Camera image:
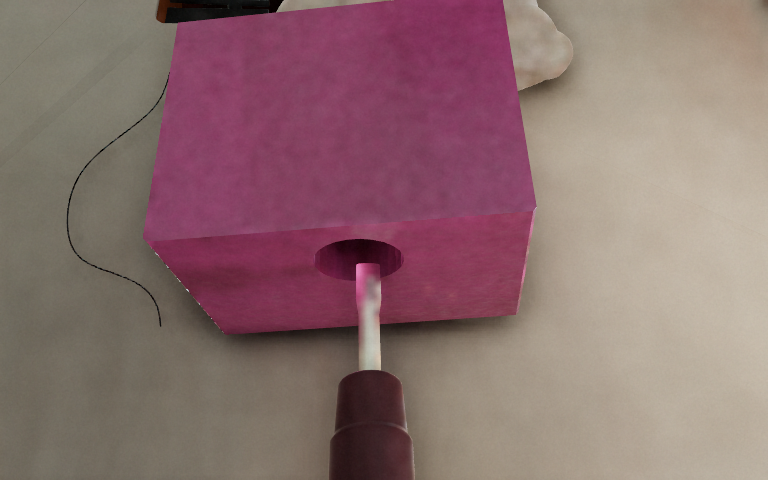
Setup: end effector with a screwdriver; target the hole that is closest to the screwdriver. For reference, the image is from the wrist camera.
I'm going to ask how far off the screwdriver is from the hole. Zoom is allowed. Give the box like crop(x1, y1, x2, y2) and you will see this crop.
crop(220, 140, 530, 450)
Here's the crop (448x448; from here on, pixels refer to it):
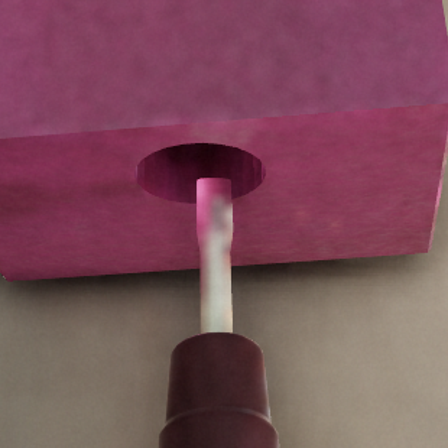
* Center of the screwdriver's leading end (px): (213, 180)
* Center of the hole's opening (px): (200, 175)
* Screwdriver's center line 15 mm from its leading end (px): (215, 292)
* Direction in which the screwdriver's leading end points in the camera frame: [-0.03, -0.75, 0.66]
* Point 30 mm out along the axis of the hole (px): (203, 446)
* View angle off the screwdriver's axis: 51 degrees
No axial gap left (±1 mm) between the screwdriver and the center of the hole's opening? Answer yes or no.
Yes
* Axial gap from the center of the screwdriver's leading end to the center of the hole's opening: 1 mm
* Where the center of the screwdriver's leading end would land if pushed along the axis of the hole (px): (213, 175)
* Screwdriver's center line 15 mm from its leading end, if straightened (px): (216, 306)
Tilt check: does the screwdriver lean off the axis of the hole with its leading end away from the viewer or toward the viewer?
Away
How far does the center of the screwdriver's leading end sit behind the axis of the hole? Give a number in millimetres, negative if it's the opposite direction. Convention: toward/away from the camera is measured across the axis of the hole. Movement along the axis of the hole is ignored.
0
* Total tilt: 12 degrees
